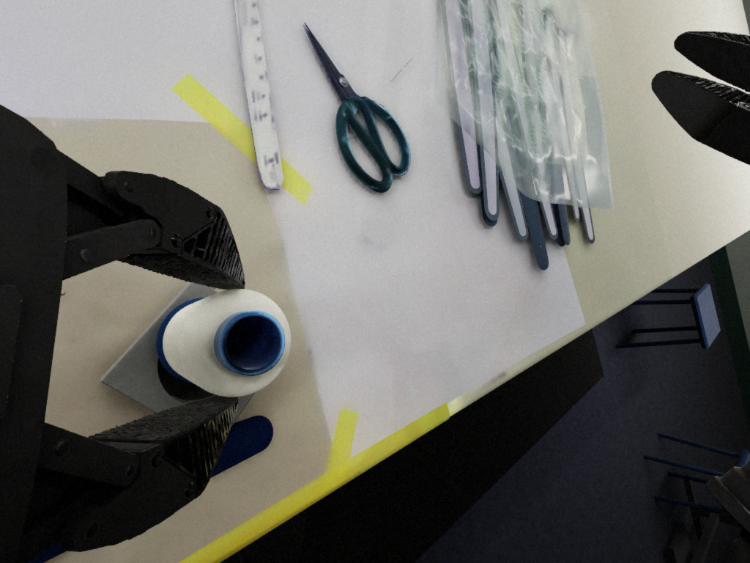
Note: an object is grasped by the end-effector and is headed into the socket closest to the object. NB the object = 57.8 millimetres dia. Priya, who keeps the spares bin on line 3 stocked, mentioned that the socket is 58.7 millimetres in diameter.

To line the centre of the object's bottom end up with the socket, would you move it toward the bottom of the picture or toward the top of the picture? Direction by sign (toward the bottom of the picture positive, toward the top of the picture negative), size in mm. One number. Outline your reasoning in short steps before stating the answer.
Leading end at (205, 340), socket at (206, 361)
Gap along the axis ≈ 2.5 mm
Pushed straight in, it lands at (204, 340)
Its miss has a component of 21.5 px toward the top of the picture
Scale that way ≈ 1.48 px/mm
Offset = 21.5 / 1.48 = 14.5 mm
So: 14.5
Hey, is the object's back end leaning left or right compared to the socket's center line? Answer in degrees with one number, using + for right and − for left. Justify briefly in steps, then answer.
Leading end at (205, 340)
50 mm back along its center line: (221, 340)
If it were straight, that would be at (223, 340)
The difference has a component of 1.5 px left
At about 1.83 px/mm, that's 1.5 / 1.83 = 0.8 mm
Its back end leans asin(0.8 / 50) = 1° that way, so its leading end points right
So: -1
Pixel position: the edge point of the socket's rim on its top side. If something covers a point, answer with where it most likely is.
(209, 318)
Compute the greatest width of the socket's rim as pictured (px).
95 px
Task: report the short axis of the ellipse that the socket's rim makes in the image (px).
85 px
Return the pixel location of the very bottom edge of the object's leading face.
(202, 383)
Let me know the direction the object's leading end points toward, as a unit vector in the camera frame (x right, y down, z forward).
[-0.56, 0.12, 0.82]
